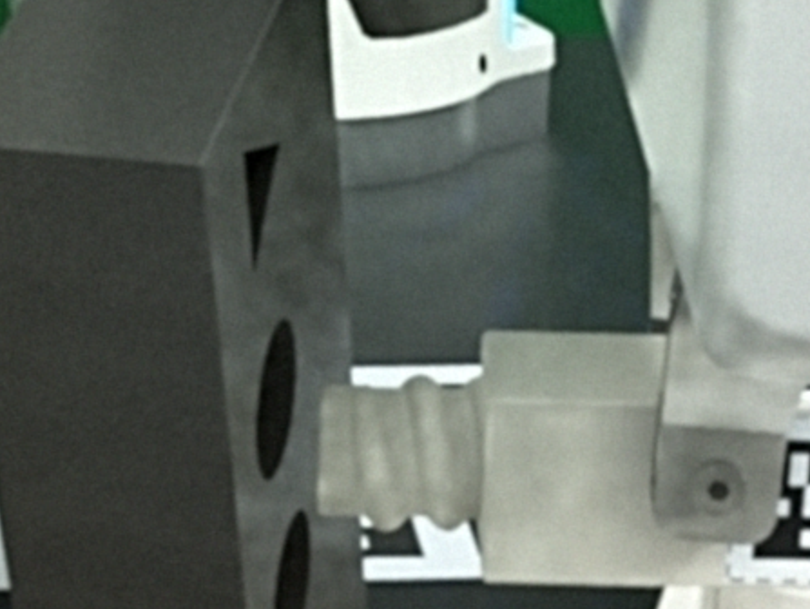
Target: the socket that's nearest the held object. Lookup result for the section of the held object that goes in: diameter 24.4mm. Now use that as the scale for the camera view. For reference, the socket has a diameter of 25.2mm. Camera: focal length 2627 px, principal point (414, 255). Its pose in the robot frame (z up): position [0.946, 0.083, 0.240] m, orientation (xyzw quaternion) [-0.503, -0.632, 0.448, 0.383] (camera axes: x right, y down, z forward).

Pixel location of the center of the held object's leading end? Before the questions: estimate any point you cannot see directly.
(320, 449)

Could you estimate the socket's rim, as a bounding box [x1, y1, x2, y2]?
[255, 318, 296, 480]

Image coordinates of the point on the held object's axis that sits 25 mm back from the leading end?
(481, 453)

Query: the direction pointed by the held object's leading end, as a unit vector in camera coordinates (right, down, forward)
[-1.00, -0.03, -0.02]

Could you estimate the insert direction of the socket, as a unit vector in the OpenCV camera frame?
[-0.98, -0.09, 0.18]

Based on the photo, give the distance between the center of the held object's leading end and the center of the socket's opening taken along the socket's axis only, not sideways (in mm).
6.9 mm

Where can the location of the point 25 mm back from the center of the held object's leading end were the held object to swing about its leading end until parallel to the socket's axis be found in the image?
(479, 467)

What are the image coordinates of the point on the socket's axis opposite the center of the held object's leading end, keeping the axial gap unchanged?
(320, 404)

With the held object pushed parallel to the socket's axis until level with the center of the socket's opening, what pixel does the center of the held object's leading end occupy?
(276, 445)

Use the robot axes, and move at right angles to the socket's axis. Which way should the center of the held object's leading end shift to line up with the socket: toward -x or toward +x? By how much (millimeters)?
+x, 0.6 mm

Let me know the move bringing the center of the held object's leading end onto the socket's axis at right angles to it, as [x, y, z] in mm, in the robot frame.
[0.6, 0.0, 7.8]

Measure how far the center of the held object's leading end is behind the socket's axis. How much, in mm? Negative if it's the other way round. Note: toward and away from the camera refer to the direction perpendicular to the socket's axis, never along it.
+3.5

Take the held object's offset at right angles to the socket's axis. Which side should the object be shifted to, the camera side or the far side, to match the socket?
The camera side, 3.5 mm.

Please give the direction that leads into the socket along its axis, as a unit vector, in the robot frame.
[0.00, -1.00, 0.00]

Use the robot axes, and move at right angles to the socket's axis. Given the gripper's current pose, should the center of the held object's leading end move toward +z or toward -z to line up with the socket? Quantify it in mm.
+z, 7.8 mm

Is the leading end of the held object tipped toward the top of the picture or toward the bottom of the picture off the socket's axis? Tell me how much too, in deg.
Down, 5 degrees

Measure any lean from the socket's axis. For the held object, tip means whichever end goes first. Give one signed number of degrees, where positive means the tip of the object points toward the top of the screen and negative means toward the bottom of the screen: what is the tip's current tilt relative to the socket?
-5

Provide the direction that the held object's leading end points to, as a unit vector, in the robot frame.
[0.21, -0.98, -0.01]

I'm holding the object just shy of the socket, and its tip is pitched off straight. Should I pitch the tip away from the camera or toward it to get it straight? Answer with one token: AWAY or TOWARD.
AWAY
